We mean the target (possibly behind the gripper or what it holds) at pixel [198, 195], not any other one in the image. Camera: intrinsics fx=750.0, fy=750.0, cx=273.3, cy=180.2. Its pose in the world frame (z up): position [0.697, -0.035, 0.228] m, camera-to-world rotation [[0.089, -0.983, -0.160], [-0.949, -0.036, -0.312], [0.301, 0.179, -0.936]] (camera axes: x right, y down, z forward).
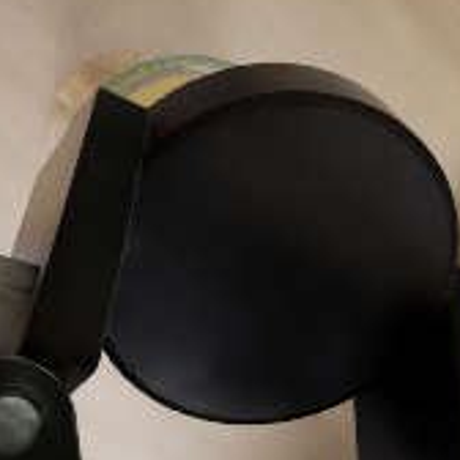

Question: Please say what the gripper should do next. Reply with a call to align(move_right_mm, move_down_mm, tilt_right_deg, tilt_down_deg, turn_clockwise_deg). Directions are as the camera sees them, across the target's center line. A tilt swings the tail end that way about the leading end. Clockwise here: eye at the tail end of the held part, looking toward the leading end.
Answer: align(-4.1, -0.6, 4, -14, 0)

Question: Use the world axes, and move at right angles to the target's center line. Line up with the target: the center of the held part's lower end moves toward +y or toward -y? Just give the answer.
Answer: +y

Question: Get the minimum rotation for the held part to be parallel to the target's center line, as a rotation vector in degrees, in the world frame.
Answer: [3, 14, 0]

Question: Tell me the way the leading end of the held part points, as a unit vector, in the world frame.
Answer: [0.24, -0.06, -0.97]

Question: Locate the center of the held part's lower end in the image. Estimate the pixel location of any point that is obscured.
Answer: (263, 232)

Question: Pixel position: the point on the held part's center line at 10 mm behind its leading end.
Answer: (278, 268)

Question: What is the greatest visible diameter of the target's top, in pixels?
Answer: 265 px

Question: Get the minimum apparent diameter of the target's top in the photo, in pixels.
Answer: 250 px

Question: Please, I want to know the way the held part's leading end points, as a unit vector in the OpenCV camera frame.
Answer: [-0.22, -0.41, 0.89]

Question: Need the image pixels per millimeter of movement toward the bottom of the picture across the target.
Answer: 5.6

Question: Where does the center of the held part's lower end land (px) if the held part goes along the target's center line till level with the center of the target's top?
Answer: (221, 197)

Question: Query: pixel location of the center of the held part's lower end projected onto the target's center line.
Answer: (235, 230)
